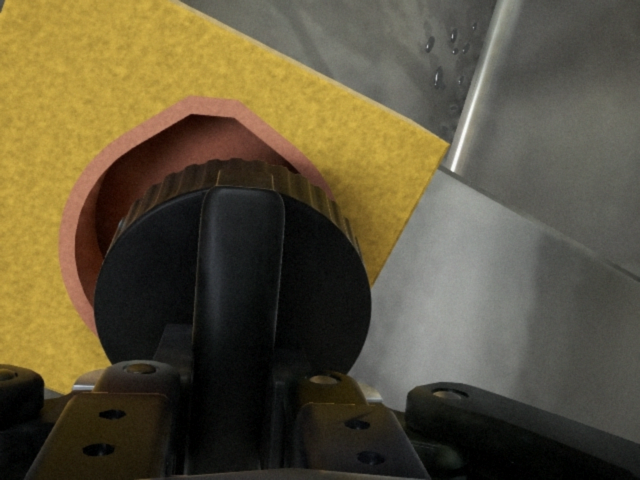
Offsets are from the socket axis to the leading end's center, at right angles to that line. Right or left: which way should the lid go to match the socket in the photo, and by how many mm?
Left, 9.4 mm

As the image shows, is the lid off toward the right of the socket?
Yes

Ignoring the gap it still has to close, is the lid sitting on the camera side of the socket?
No

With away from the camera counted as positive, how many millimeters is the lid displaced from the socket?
4.4 mm

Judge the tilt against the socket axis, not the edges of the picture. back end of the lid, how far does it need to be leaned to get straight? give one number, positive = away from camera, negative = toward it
-6°

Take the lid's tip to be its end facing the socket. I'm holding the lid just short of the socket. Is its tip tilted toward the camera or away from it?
Toward the camera.

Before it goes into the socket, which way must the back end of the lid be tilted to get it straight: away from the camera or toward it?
The back end must be tilted 6° toward the camera.
